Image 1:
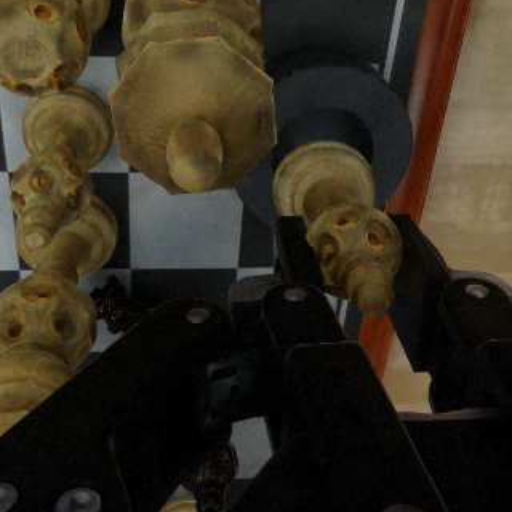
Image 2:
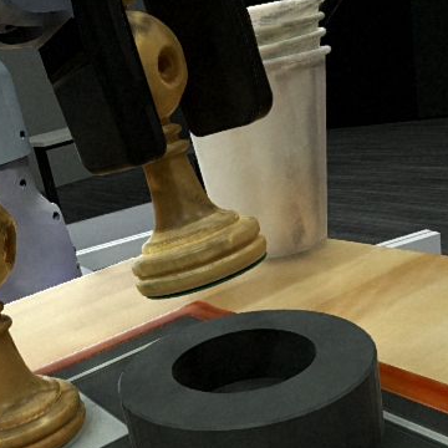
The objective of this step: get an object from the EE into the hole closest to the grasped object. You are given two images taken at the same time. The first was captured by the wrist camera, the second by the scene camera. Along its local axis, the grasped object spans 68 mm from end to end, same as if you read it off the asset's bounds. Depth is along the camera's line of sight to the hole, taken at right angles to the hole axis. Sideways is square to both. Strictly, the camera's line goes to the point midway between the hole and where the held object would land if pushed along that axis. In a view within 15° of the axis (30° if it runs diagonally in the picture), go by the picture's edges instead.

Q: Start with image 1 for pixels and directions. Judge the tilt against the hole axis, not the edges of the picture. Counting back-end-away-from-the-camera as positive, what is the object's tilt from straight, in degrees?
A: -10 degrees

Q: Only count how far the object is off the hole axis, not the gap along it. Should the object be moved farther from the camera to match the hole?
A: Yes

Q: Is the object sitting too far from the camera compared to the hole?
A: No

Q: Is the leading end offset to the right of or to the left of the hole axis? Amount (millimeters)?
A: Left, 4 mm

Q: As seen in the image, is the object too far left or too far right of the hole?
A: Too far left
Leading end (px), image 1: (321, 187)
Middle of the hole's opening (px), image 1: (322, 156)
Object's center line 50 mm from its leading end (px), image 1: (358, 265)
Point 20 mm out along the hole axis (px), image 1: (337, 186)
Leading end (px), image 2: (203, 274)
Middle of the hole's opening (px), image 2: (242, 358)
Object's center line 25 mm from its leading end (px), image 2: (164, 161)
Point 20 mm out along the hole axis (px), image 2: (227, 276)
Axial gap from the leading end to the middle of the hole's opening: 22 mm
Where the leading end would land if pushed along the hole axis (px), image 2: (221, 366)
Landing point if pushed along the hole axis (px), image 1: (305, 152)

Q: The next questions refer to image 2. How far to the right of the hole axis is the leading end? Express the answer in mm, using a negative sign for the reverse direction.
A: -5

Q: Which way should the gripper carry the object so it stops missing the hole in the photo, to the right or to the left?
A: It should carry it to the right.
